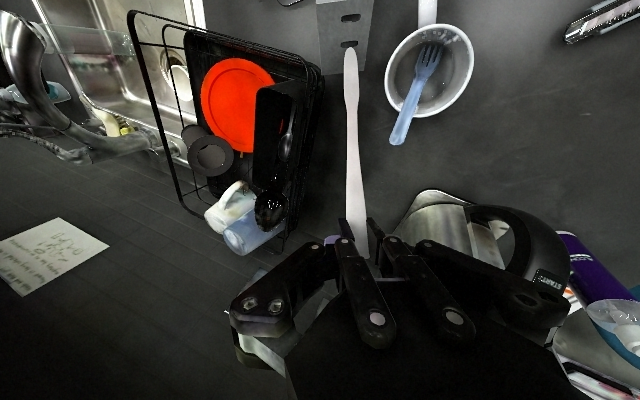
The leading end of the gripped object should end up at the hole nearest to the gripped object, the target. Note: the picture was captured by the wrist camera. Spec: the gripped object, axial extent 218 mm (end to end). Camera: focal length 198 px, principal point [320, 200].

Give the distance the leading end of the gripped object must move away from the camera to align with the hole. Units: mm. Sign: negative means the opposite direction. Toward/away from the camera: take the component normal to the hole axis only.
+6.9

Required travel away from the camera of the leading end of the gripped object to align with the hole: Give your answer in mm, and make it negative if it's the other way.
+6.9

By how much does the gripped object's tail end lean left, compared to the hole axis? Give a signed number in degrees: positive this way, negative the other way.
+5

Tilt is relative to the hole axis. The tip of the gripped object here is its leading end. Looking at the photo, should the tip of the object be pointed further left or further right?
It should be pointed further left.

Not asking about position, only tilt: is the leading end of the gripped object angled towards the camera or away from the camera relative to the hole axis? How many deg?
Towards, 1°

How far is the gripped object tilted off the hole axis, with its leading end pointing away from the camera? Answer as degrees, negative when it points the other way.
-1

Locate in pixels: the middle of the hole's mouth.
[349, 44]

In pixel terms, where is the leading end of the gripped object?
[350, 47]

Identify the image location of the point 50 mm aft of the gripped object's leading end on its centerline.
[351, 84]

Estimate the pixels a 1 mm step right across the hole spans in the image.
0.9

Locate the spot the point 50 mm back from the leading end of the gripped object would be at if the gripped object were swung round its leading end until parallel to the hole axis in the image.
[355, 82]

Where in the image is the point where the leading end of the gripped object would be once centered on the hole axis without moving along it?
[350, 54]

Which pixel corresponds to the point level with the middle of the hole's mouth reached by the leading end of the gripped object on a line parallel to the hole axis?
[348, 38]
